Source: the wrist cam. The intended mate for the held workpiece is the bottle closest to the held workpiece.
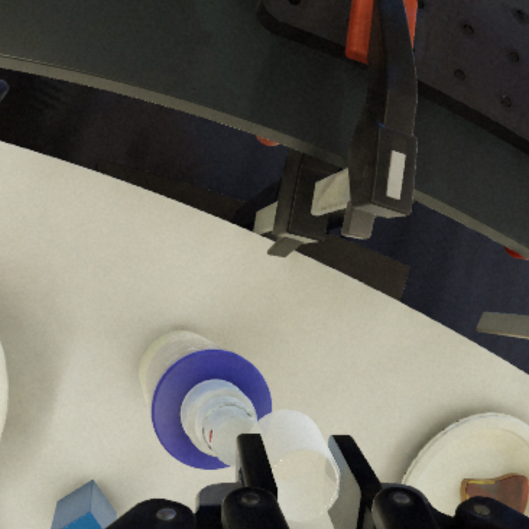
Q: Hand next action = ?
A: Tilt the held workpiece's tail end 6 degrees to the right and 5 degrees toward the top of the picture, pivoting on its leading end. Move the held workpiece 12.7 mm to the left. Then guide it straight on.
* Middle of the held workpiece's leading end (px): (284, 447)
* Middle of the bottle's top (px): (238, 442)
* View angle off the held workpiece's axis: 22 degrees
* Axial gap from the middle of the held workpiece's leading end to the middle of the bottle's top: 10.5 mm
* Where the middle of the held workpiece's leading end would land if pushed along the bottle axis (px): (275, 438)
